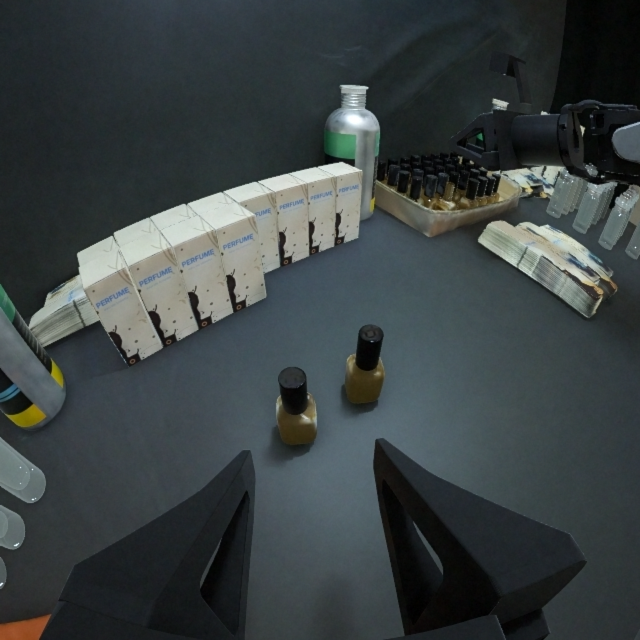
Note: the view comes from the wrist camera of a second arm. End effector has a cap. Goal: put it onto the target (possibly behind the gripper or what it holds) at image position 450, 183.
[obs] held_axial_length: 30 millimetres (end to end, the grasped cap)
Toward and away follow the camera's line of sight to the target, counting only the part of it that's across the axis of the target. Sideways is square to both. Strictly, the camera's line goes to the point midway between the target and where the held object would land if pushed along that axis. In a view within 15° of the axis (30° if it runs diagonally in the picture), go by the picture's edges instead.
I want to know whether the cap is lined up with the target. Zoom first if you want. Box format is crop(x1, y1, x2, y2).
crop(400, 100, 500, 200)
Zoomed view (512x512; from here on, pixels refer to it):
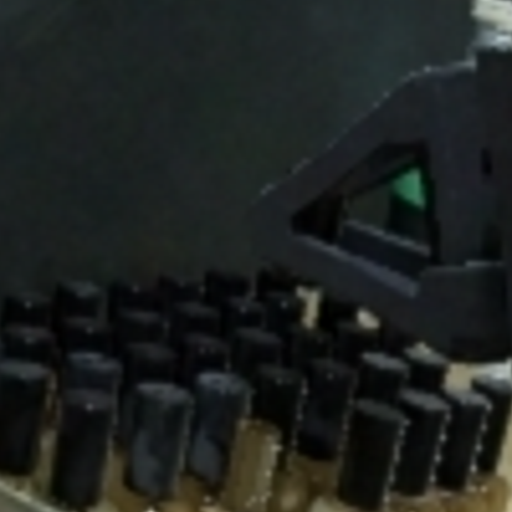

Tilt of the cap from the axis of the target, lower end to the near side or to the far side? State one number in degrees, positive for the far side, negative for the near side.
1

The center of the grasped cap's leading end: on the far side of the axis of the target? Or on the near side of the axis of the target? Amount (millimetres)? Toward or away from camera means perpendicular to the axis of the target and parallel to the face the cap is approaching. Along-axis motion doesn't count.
Hard to tell from this view: probably between 15.0 mm to the near side and 4.0 mm to the far side. A closer look or another angle would help.

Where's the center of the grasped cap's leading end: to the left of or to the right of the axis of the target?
Right

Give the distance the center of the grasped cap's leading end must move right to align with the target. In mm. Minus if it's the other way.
-3.2

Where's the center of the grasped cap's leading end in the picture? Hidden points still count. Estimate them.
(299, 281)

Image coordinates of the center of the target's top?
(259, 428)

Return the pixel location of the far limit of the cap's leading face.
(300, 274)

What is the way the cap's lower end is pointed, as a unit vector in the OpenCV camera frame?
[0.00, 0.69, 0.72]

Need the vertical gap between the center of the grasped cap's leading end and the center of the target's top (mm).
43.7 mm

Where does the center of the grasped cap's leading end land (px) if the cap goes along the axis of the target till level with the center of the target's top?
(270, 434)

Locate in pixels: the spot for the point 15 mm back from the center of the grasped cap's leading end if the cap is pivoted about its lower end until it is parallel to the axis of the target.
(308, 227)
